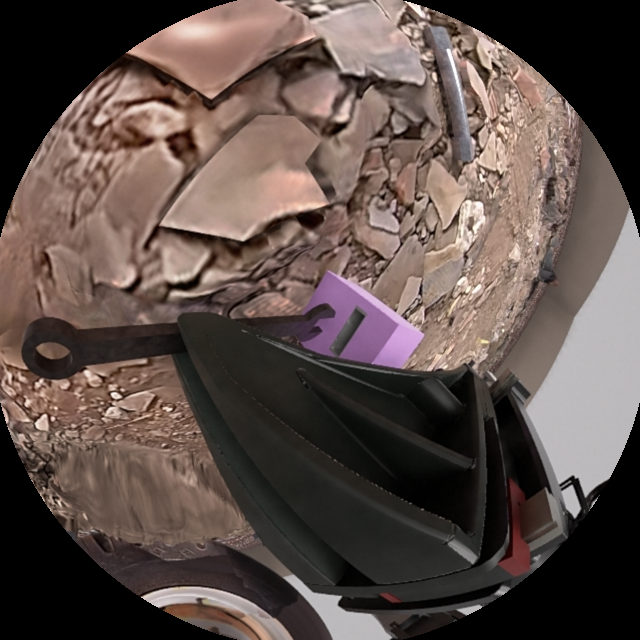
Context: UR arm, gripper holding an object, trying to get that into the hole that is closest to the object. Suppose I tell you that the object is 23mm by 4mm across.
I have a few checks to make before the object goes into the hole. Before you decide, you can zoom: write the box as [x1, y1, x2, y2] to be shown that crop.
[220, 240, 400, 420]
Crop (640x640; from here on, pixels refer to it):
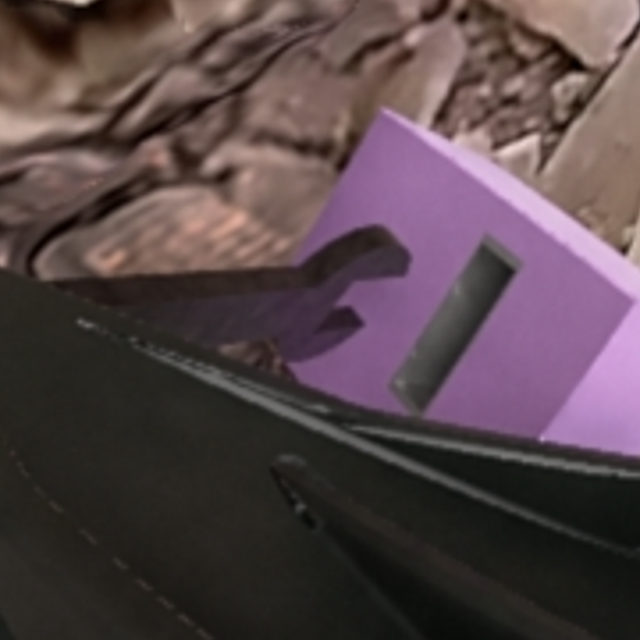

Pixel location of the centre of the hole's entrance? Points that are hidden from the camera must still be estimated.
(452, 328)

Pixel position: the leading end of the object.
(377, 291)

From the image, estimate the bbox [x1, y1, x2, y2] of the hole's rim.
[393, 242, 516, 413]

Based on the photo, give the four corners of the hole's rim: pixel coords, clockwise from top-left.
(482, 242), (516, 270), (422, 413), (393, 380)

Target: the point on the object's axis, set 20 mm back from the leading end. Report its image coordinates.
(293, 300)

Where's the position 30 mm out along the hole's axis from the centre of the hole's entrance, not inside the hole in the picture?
(310, 293)

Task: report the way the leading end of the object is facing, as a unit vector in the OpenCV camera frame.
[0.56, -0.05, 0.83]

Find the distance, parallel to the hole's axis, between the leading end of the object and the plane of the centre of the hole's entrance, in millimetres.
15.2 mm

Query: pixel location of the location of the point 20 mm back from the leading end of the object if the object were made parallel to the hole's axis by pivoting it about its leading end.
(272, 262)

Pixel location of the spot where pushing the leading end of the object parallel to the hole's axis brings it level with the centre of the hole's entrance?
(443, 309)

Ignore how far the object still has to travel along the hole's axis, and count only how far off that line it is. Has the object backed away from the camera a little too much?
Yes

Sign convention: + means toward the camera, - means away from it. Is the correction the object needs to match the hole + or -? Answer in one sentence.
The correction is +.

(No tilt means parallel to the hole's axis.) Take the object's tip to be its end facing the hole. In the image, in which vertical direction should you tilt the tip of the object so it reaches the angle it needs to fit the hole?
Down

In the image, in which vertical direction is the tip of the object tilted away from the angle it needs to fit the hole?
Up

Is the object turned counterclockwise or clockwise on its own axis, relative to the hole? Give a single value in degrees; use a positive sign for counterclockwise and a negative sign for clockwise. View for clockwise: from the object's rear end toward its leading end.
-11

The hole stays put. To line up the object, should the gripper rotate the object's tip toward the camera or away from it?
Rotate the tip 15° toward the camera.

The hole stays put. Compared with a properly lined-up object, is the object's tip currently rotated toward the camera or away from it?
The tip is rotated 15° away from the camera.
